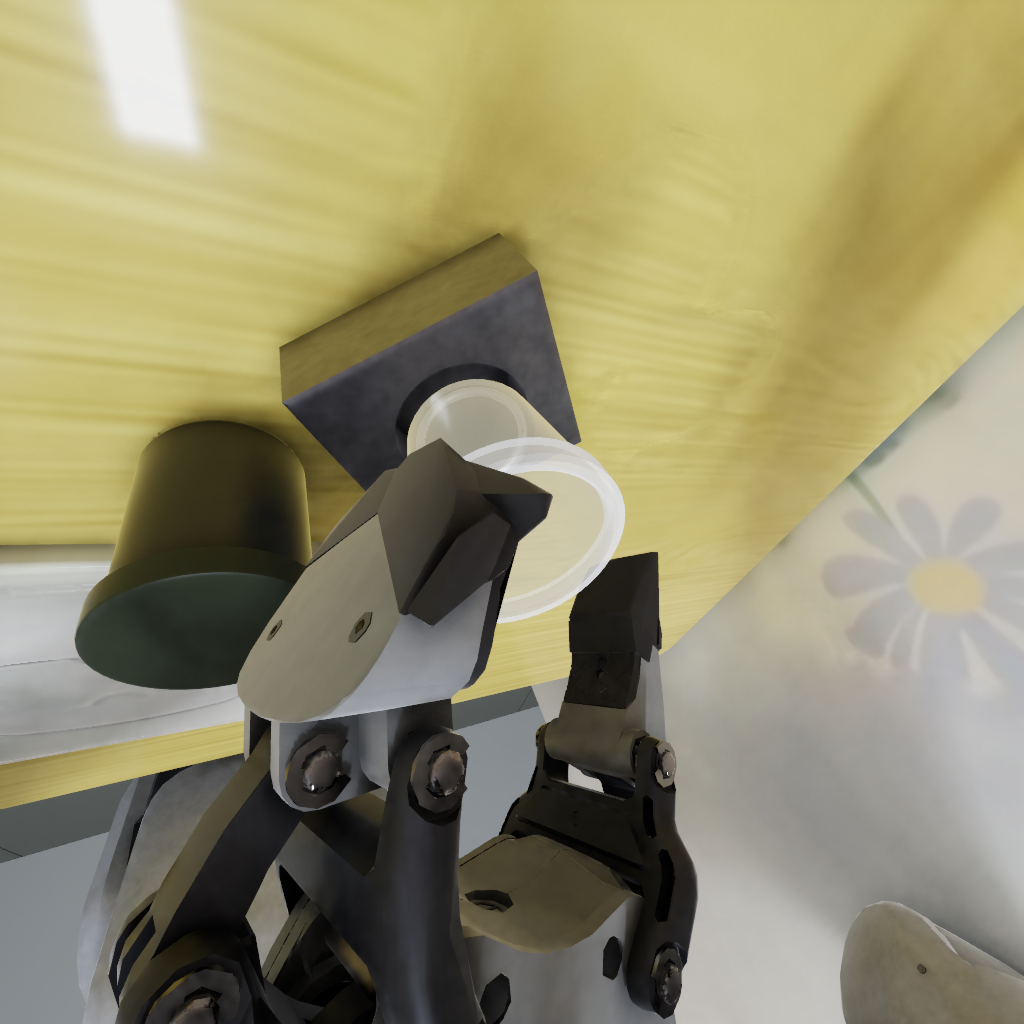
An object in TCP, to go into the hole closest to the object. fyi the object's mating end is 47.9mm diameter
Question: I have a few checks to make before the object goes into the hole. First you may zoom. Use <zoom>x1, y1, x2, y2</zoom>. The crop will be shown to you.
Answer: <zoom>320, 320, 630, 630</zoom>
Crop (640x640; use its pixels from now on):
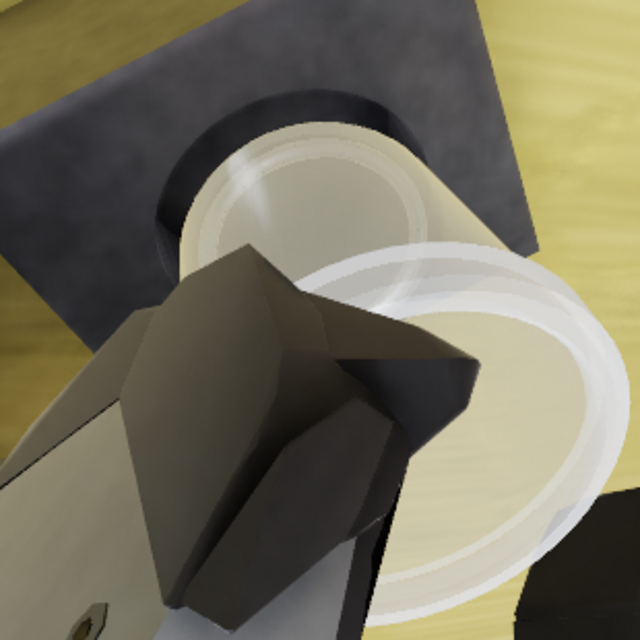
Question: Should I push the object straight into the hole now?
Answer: No. Tilt the object's back end 8 deg away from the viewer, pivoting on its leading end. Move the object 0.6 mm to the left. Then push it straight in.
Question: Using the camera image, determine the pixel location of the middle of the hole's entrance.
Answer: (298,220)
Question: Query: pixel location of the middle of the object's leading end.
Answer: (313,243)
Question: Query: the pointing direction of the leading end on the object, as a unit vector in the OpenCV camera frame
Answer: [-0.29, -0.62, 0.73]
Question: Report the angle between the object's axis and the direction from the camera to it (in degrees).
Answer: 33 deg
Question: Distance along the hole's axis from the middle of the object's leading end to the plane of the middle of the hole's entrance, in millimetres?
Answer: 7.5 mm
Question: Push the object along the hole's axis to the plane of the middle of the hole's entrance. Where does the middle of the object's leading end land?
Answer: (301,217)
